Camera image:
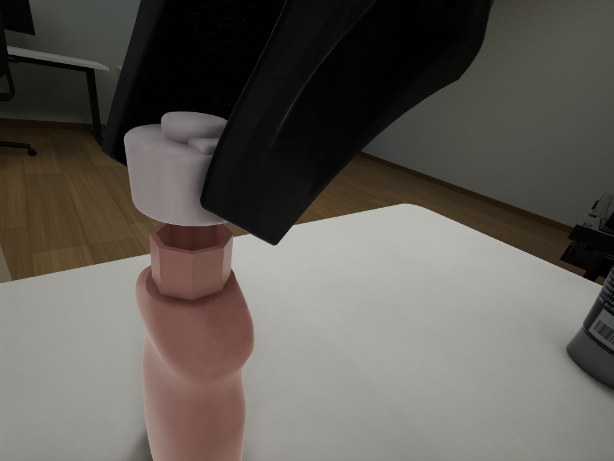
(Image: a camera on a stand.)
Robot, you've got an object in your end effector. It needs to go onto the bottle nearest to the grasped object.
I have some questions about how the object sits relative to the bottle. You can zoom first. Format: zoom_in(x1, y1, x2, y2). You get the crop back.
zoom_in(60, 70, 340, 350)
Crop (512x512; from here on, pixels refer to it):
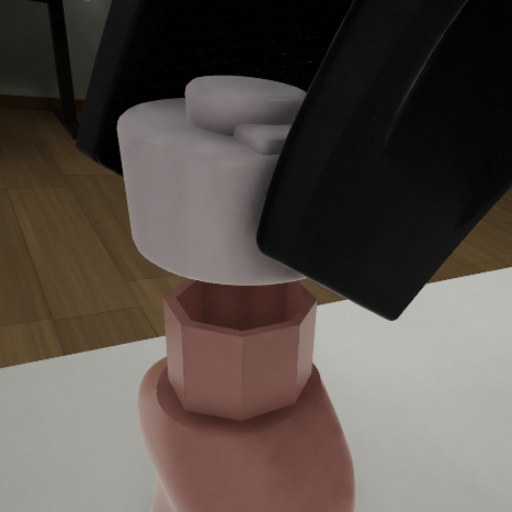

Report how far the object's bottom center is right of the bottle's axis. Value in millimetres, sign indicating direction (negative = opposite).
0.9

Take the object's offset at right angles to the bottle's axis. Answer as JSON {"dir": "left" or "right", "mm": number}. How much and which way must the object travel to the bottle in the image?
{"dir": "left", "mm": 0.9}

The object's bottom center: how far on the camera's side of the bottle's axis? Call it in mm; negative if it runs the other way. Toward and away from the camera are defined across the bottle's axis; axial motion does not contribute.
4.9

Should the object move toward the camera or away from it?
away

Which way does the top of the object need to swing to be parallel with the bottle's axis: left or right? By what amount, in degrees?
right, 2.2 degrees

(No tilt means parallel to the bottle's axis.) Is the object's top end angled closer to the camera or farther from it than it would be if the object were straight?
It's angled closer to the camera.

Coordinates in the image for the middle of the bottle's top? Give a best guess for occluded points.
[242, 298]

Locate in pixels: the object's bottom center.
[250, 239]

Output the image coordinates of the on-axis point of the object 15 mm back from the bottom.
[248, 117]

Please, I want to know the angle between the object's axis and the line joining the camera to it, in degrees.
65.0 degrees

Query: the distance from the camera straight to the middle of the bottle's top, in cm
8.0 cm

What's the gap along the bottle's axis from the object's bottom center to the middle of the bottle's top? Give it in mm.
11.1 mm

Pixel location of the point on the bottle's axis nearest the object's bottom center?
[243, 224]

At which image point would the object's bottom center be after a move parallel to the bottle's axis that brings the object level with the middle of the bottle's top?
[249, 315]

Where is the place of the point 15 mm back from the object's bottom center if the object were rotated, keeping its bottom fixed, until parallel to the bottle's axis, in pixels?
[253, 116]
